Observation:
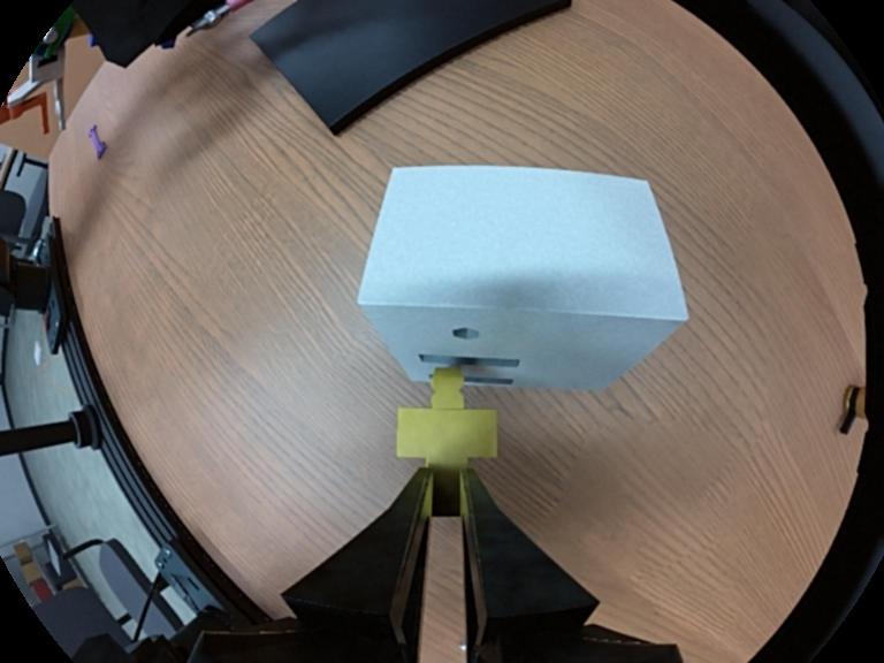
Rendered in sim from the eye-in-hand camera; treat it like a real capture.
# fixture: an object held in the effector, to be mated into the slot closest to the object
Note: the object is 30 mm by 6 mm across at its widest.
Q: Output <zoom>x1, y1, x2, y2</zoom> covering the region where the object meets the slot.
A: <zoom>330, 300, 560, 530</zoom>
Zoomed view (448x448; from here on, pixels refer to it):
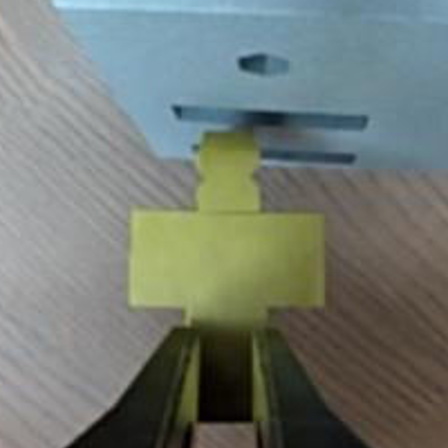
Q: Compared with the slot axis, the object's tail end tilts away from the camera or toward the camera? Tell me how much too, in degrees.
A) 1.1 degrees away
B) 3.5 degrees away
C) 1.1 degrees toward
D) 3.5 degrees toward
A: B
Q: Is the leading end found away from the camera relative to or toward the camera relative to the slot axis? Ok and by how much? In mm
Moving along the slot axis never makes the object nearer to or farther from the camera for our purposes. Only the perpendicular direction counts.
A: 0.2 mm toward
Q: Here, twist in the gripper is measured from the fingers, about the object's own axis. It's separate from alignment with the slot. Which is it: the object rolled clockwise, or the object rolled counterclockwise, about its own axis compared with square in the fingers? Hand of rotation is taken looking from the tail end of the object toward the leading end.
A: clockwise
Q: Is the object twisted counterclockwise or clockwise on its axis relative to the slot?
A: clockwise
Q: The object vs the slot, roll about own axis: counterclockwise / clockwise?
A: clockwise
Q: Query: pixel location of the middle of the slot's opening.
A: x=269, y=118
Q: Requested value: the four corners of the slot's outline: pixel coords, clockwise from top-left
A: x=169, y=104, x=369, y=115, x=364, y=131, x=177, y=120
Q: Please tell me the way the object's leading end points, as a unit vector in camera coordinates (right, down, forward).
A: [0.01, -0.94, 0.34]
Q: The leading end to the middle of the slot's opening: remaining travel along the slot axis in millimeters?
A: 3.1 mm
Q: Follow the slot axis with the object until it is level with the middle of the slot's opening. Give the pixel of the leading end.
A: x=229, y=114
